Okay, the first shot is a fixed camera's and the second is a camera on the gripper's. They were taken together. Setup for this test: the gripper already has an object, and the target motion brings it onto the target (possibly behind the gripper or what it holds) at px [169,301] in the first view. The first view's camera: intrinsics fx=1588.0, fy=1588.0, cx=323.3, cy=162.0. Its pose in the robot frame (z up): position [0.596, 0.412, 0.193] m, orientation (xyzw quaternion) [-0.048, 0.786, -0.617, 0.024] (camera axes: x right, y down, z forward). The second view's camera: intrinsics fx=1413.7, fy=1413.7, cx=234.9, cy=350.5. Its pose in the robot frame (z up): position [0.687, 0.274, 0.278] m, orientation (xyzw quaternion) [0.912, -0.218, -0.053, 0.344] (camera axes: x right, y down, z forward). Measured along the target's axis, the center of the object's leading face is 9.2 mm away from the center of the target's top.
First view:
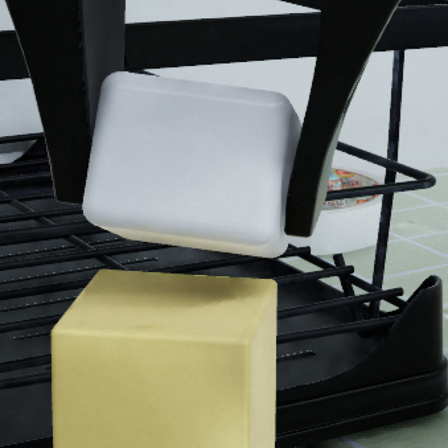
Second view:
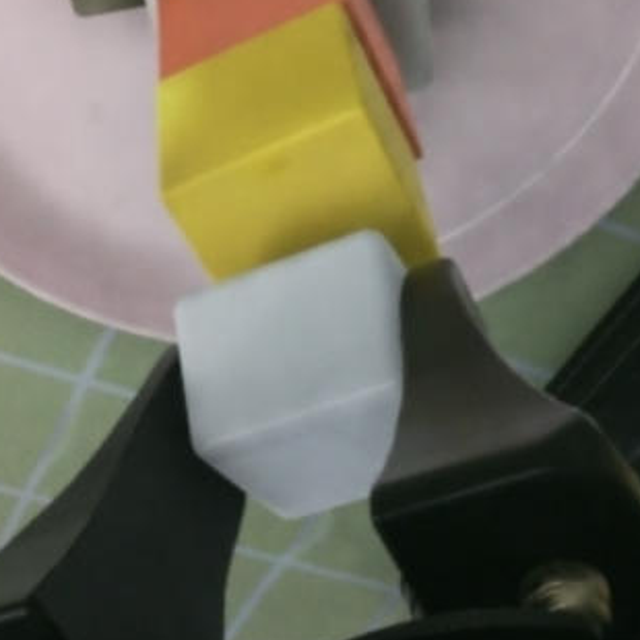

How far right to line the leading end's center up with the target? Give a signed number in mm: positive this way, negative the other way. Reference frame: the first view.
-3.3

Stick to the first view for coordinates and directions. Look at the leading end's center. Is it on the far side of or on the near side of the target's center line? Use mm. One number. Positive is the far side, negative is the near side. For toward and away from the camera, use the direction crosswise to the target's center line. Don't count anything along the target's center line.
5.1

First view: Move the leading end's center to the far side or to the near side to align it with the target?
Near side

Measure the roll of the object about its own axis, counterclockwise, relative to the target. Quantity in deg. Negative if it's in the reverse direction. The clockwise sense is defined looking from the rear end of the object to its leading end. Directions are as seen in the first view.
1

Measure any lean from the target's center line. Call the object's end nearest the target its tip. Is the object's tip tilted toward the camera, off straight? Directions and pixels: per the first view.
Yes.

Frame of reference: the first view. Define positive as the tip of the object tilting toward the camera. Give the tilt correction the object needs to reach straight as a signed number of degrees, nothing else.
-20

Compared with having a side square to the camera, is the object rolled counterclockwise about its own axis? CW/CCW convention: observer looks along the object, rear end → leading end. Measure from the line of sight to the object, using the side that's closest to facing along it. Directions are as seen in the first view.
No

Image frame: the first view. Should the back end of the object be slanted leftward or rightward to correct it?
It should be slanted leftward.

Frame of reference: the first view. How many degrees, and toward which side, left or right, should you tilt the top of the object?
8 degrees, left
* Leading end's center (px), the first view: [188, 242]
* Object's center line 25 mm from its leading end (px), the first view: [208, 105]
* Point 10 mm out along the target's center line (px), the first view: [169, 247]
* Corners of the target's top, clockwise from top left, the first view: [98, 267], [278, 276], [250, 339], [48, 328]
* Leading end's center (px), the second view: [312, 304]
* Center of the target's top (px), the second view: [305, 236]
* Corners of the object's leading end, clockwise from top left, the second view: [168, 291], [375, 218], [443, 315], [259, 375]
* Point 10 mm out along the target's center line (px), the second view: [311, 275]
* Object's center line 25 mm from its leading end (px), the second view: [340, 453]
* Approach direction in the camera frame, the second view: [-0.05, -0.65, 0.76]
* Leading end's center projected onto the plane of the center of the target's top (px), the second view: [306, 267]
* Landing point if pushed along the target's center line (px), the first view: [188, 291]

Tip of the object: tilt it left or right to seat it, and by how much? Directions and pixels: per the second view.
Right by 2°

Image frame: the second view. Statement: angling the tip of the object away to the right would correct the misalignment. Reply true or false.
true
